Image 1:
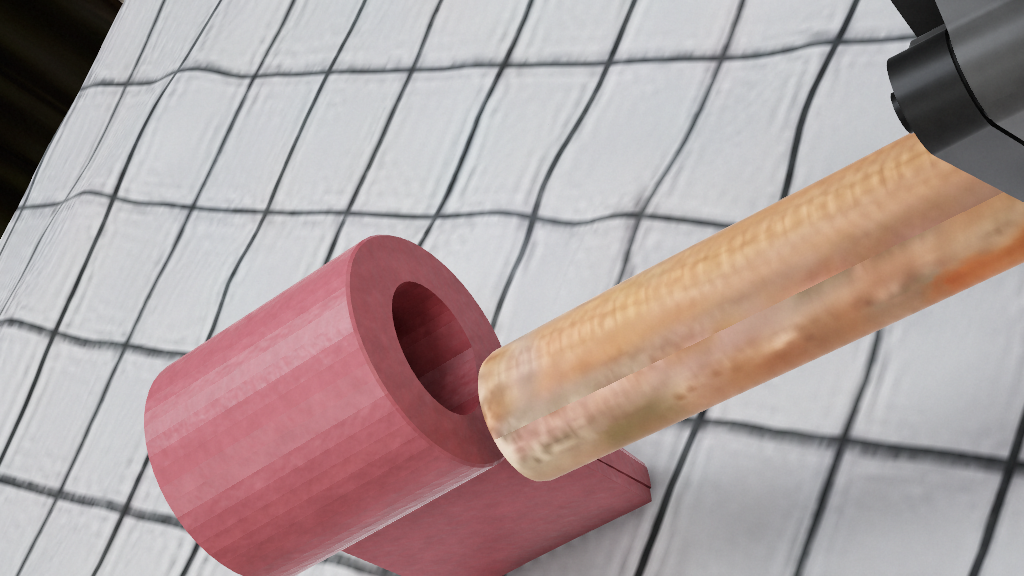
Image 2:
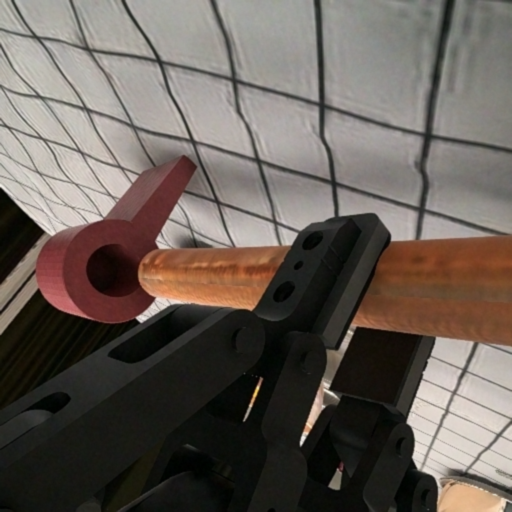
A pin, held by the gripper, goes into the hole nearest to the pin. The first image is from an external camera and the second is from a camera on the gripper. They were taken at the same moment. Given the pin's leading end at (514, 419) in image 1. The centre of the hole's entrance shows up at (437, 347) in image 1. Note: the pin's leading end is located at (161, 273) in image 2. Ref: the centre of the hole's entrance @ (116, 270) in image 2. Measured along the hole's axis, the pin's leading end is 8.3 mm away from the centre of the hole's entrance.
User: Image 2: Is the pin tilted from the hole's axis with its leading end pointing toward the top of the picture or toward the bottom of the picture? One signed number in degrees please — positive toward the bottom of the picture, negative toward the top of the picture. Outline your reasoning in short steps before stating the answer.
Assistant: Leading end at (161, 273)
50 mm back along its center line: (219, 276)
If it were straight, that would be at (214, 274)
The difference has a component of 1.5 px toward the bottom of the picture
At about 2.5 px/mm, that's 1.5 / 2.5 = 0.6 mm
Its tail end leans asin(0.6 / 50) = 1° that way, so its leading end points toward the top of the picture
Answer: -1

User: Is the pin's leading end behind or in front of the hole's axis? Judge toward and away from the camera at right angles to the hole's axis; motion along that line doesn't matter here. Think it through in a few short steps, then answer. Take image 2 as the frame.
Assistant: Image 2: leading end at (161, 273), hole at (116, 270)
Image 1: leading end at (514, 419), hole at (437, 347)
Let g be the gap along the axis, d the offset away from image 2's camera, and s the offset downward in image 2
s ≈ 0.7 mm
In image 2 it looks 20.9 mm out along the axis: 0.34 g + 0.94 d = 20.9
In image 1 it looks 5.4 mm out along the axis: 0.88 g - 0.08 d - 0.47 s = 5.4
Solving: g = 8.3 mm, d = 19.2 mm
Answer: behind

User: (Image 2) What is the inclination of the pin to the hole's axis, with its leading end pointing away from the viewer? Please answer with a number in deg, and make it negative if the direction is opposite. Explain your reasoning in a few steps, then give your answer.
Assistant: If it were straight, the pin would be seen about 25° from end-on
It's seen about 27° from end-on
Its tail end leans 27 - 25 = 2° away from the viewer, so its leading end points toward the viewer
Answer: -2
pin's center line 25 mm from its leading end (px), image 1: (624, 365)
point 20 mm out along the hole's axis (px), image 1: (519, 298)
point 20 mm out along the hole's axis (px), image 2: (132, 271)
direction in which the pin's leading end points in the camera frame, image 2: [-0.62, 0.00, 0.79]
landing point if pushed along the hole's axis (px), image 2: (154, 273)
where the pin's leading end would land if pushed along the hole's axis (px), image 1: (480, 439)

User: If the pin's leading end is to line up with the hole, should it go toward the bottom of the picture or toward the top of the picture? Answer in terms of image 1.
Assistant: up

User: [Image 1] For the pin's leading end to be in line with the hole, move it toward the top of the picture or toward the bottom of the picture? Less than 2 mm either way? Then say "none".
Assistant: up
